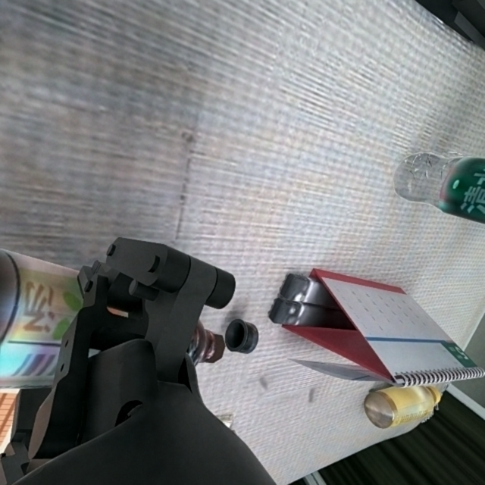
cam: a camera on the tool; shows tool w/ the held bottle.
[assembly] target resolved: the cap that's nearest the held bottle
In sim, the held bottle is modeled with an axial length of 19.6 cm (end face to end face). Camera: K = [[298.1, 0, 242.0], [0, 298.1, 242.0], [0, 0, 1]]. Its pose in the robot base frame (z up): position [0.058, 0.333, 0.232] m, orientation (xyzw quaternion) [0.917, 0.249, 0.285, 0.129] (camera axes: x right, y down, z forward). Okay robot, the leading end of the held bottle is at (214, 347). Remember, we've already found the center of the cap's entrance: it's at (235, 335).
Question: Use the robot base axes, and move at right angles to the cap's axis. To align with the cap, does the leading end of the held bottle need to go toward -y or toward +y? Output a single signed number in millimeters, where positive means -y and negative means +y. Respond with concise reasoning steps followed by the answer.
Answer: Move toward the bottom of the picture ≈ -14.6 mm, along [0.00, -0.87, 0.50]
Move away from the viewer ≈ 13.2 mm, along [-0.01, -0.50, -0.87]
y: -14.6 × -0.87 + 13.2 × -0.5 = 6.1 mm
So: -6.1
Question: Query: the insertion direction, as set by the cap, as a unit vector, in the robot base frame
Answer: [1.00, 0.00, -0.01]
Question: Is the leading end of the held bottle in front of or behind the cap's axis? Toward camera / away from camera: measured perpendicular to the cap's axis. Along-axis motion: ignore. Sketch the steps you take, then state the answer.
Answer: Leading end at (214, 347), cap at (235, 335)
Gap along the axis ≈ 32.2 mm
Pushed straight in, it lands at (241, 353)
Its miss has a component of 9.5 px toward the viewer
Scale that way ≈ 0.72 px/mm
Offset = 9.5 / 0.72 = 13.2 mm
So: in front
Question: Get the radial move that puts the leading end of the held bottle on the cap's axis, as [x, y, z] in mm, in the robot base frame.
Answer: [-0.2, 6.1, -18.7]
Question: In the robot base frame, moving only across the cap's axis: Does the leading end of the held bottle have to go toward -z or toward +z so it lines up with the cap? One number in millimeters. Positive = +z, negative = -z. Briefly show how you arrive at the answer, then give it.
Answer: Move toward the bottom of the picture ≈ -14.6 mm, along [0.00, -0.87, 0.50]
Move away from the viewer ≈ 13.2 mm, along [-0.01, -0.50, -0.87]
z: -14.6 × 0.5 + 13.2 × -0.87 = -18.8 mm
So: -18.8
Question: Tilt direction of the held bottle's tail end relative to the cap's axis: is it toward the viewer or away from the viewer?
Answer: toward
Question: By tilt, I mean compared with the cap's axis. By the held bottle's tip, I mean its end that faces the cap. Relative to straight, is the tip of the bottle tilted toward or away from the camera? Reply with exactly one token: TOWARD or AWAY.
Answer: AWAY
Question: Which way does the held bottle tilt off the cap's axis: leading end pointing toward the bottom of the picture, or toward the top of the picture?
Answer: up
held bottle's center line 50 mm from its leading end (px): (168, 340)
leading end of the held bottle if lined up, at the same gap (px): (209, 328)
